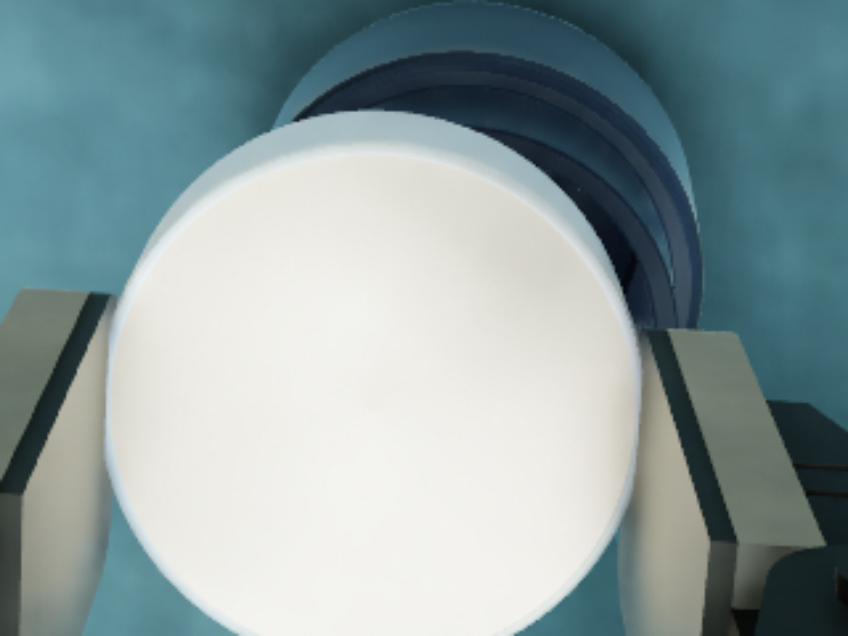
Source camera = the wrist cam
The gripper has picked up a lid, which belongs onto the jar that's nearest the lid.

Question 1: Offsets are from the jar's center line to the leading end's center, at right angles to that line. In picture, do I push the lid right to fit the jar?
Yes

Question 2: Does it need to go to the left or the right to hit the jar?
right

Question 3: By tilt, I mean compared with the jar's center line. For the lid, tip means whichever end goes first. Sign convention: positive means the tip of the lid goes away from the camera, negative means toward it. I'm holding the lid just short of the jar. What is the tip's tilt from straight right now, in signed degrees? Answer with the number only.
8

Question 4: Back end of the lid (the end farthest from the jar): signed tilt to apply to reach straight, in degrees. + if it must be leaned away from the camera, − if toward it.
8°

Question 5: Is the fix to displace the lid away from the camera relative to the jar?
Yes

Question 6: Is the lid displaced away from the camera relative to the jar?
No

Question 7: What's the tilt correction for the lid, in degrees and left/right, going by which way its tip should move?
3° right

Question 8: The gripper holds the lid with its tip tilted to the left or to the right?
The tip is tilted to the left.

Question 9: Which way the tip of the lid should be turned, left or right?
It should be turned to the right.
